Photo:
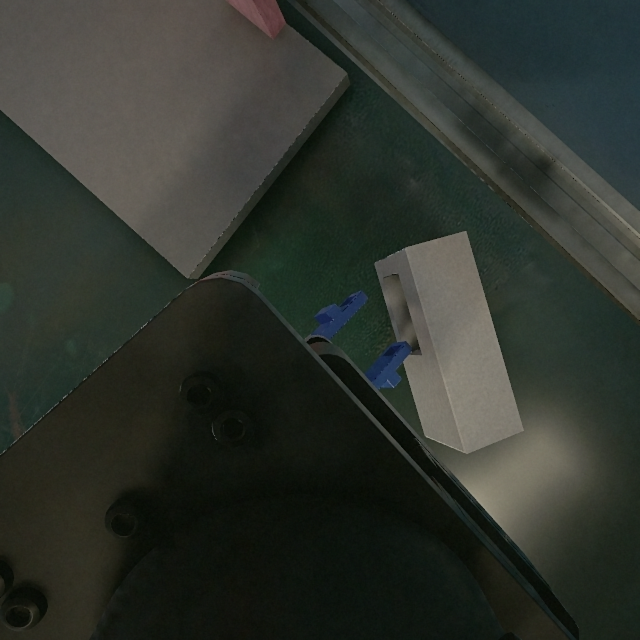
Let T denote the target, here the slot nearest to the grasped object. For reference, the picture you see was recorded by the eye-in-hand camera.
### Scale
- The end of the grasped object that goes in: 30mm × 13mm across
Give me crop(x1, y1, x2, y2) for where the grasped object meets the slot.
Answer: crop(330, 230, 480, 380)
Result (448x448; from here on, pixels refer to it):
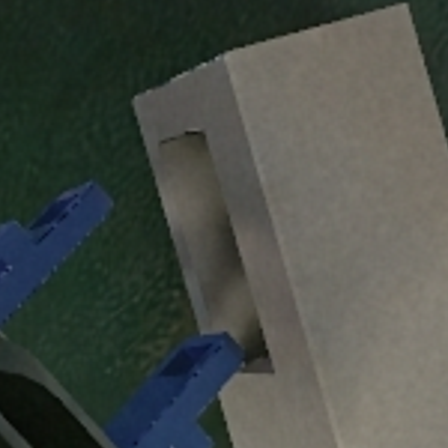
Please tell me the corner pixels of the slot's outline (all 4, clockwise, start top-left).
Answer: (157, 142), (202, 125), (275, 374), (224, 372)
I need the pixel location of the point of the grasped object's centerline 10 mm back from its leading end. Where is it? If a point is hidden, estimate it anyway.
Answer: (106, 324)
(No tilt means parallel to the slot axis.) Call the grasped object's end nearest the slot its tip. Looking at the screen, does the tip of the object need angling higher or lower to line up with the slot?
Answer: Lower
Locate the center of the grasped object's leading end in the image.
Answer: (154, 271)
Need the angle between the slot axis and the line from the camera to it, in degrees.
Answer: 66.4°
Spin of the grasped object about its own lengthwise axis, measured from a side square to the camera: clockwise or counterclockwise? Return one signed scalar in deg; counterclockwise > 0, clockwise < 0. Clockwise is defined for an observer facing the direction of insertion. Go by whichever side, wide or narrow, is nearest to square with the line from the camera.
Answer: -15.4
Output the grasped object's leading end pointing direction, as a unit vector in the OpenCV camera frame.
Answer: [0.66, -0.67, 0.33]
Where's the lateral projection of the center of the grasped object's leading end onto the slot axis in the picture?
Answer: (155, 272)
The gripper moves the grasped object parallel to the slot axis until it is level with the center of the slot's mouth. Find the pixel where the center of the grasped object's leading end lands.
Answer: (213, 252)
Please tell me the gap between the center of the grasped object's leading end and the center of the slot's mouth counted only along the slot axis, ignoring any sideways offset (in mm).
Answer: 8.5 mm
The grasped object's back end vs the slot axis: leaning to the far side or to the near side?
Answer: Near side
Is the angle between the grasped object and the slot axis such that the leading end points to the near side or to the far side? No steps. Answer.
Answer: Far side
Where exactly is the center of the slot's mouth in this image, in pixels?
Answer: (214, 254)
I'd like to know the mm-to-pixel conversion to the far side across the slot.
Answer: 3.1
